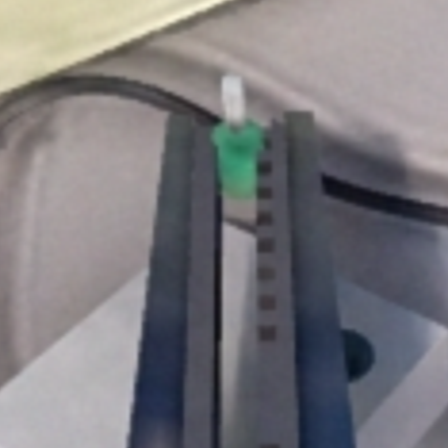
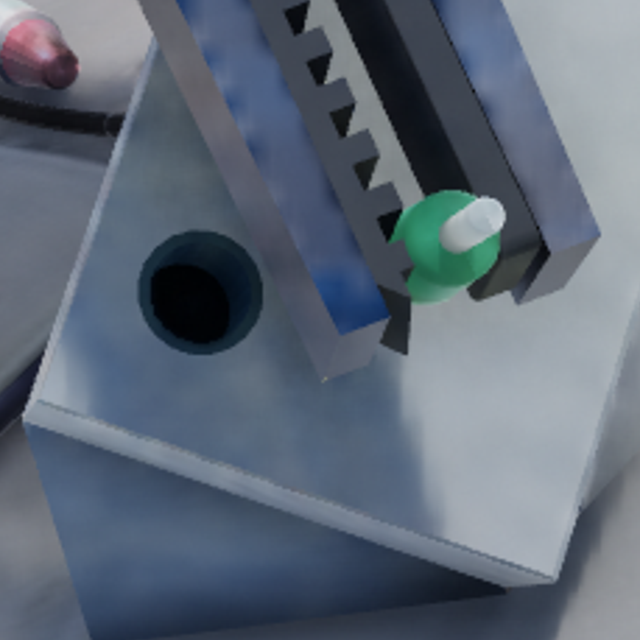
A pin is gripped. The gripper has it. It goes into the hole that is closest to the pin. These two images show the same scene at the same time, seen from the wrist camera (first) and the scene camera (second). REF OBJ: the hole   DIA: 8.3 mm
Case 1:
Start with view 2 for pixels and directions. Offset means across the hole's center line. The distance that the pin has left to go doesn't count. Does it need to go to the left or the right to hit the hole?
left
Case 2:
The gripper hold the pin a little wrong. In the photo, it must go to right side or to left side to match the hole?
Left side
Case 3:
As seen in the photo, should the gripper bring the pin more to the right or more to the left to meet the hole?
It should bring it more to the left.
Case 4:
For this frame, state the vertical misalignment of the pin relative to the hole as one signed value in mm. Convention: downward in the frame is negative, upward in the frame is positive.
-1.8 mm
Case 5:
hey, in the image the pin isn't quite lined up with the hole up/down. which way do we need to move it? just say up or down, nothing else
up
